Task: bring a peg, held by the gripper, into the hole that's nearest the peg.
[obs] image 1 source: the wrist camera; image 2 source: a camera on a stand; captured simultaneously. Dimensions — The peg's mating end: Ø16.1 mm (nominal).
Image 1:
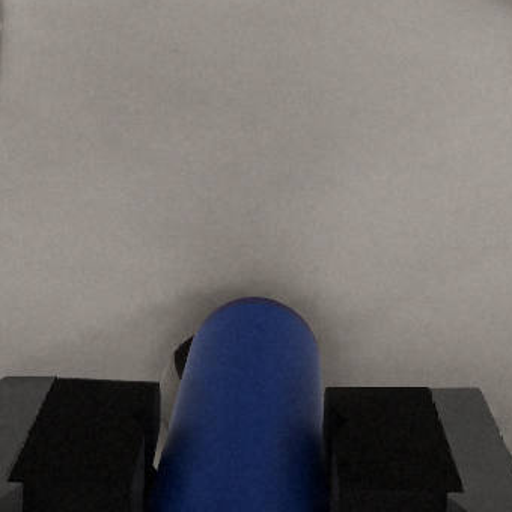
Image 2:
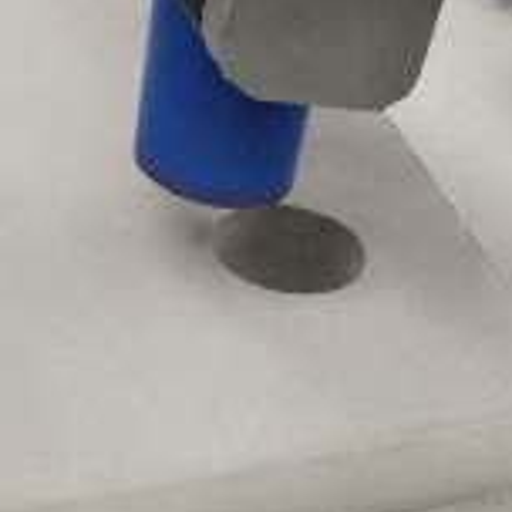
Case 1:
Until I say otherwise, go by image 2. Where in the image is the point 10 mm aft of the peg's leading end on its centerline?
(228, 87)
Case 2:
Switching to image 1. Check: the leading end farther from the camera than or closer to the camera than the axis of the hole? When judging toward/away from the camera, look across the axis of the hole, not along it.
Closer
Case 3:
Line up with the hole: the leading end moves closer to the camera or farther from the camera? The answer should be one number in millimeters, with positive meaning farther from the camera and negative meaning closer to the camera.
8.0
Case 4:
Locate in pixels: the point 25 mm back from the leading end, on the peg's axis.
(242, 491)
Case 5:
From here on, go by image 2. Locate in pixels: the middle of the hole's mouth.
(290, 247)
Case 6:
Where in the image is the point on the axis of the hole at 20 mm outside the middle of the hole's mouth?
(310, 94)
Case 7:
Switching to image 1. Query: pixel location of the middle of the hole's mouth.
(223, 395)
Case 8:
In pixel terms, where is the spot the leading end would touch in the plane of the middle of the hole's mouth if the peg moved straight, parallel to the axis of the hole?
(257, 337)
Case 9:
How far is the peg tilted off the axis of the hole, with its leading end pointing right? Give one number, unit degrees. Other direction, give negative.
-1
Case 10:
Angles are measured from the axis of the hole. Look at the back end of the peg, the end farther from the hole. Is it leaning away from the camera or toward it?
Away
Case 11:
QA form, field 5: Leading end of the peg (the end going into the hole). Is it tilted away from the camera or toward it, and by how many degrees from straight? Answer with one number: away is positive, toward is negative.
-4°
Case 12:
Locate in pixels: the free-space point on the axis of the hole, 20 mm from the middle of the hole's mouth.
(207, 479)
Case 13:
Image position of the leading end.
(254, 362)
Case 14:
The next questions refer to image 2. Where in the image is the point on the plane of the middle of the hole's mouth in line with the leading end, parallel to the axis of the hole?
(210, 228)
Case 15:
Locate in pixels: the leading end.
(215, 169)
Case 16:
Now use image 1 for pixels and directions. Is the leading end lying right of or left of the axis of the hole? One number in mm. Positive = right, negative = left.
3.3
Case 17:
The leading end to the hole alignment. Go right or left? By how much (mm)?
Left, 3.3 mm
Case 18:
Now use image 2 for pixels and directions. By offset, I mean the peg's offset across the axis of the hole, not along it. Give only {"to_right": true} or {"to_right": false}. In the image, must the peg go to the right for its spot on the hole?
{"to_right": true}
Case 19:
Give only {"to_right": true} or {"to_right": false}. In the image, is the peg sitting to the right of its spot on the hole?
{"to_right": false}
